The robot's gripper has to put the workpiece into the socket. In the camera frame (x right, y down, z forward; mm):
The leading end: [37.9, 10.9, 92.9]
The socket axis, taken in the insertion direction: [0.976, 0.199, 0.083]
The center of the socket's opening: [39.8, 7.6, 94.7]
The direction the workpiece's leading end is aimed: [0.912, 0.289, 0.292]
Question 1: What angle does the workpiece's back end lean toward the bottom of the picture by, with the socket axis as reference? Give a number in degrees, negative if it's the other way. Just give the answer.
-5.6
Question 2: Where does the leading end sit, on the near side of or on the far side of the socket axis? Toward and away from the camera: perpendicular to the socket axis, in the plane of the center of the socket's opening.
Near side
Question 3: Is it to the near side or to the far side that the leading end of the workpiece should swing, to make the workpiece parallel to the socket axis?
Near side
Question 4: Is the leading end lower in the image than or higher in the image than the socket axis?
Lower
